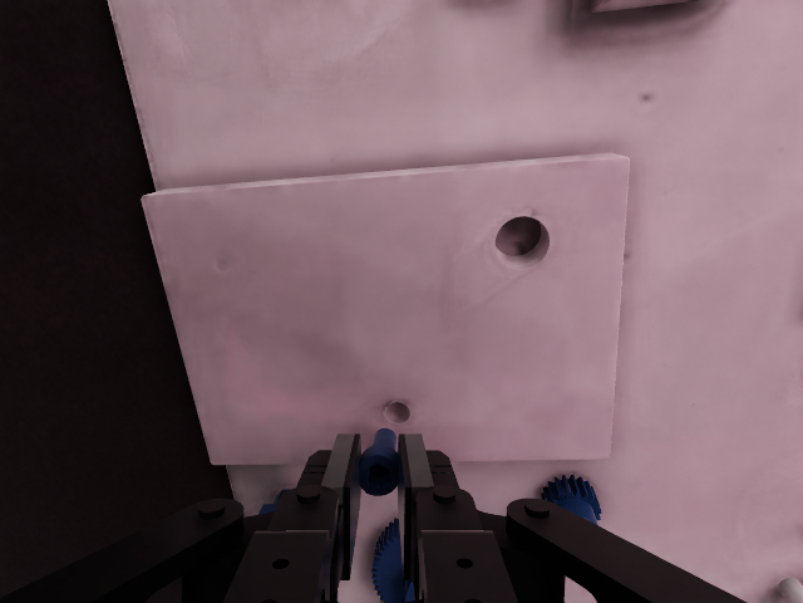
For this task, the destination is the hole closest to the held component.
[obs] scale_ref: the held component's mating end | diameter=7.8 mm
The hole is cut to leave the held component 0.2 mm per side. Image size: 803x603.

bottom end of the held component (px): (385, 438)
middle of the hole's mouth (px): (397, 413)
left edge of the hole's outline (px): (385, 410)
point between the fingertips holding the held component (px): (379, 476)
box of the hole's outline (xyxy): [386, 403, 409, 423]
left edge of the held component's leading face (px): (373, 436)
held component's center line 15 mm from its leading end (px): (381, 458)
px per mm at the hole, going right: 2.8
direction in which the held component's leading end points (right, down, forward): [0.05, -0.12, 0.99]
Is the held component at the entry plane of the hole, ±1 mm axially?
no
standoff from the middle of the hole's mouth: 13.4 mm
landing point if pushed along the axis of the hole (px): (389, 415)
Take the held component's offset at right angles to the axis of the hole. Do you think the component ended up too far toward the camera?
No
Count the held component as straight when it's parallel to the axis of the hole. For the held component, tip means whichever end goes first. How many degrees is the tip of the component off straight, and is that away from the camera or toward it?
14°, away from the camera
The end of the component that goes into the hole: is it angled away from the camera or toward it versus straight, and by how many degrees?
Away from the camera, 14°
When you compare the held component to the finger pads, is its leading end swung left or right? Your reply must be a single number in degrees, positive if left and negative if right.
-4
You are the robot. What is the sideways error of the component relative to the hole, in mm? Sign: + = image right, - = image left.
-2.5 mm
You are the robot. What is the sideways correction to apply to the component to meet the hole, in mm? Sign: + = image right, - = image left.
+2.5 mm
